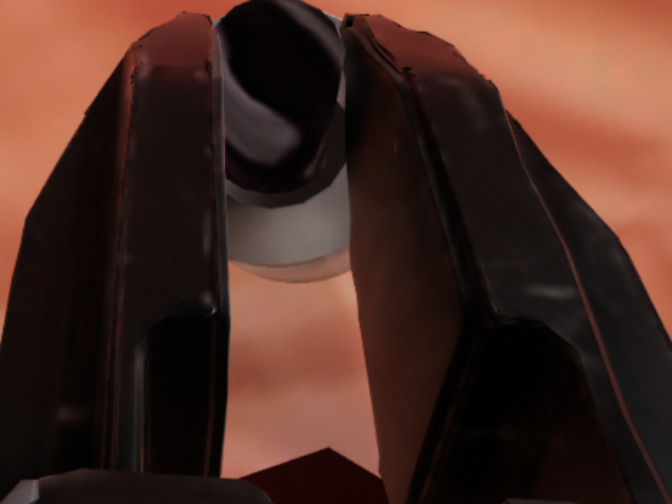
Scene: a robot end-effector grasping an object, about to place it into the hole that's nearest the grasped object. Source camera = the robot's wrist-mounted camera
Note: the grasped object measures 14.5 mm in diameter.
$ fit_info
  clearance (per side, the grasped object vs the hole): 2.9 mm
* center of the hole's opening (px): (271, 128)
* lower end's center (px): (266, 144)
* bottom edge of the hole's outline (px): (276, 209)
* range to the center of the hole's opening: 11.9 cm
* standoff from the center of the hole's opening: 6 mm
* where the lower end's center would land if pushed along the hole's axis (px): (272, 154)
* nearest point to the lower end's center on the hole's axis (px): (265, 117)

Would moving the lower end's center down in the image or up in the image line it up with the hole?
up

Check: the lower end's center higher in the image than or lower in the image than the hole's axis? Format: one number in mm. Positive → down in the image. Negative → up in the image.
+3

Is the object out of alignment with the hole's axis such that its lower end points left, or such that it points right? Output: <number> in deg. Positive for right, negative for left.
-12

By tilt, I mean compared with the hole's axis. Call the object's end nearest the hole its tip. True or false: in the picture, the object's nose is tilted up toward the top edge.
False
